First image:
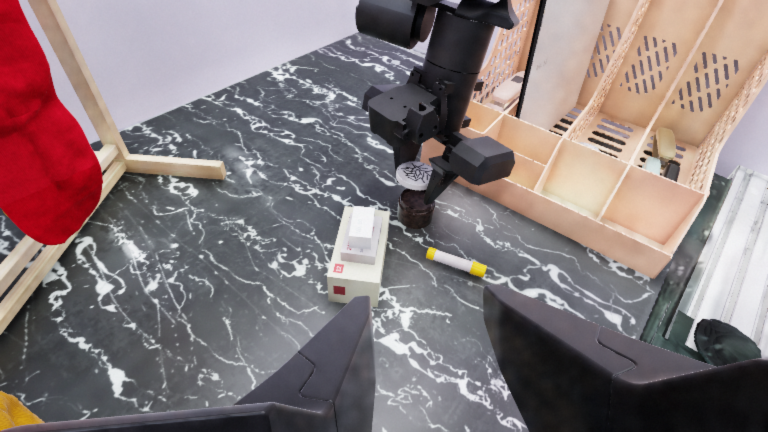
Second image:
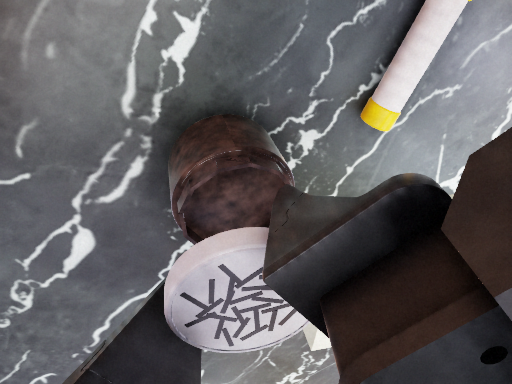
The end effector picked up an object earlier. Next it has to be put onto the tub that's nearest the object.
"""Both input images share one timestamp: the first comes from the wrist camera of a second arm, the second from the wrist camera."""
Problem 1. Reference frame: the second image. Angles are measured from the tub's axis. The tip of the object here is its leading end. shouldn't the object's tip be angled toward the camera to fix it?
yes
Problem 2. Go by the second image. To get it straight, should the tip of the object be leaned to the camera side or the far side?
Lean it 2° to the camera side.
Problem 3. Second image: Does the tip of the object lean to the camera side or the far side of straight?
It leans to the far side, by 2°.
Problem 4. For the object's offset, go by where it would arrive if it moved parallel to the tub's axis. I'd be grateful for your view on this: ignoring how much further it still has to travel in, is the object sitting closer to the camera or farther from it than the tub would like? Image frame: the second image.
farther
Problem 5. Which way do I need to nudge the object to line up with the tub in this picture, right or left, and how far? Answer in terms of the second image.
Right, 5.3 mm
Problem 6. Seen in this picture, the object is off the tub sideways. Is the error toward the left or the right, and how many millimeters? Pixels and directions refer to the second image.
Toward the left, 5.3 mm
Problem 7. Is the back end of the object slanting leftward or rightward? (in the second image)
It slants leftward.
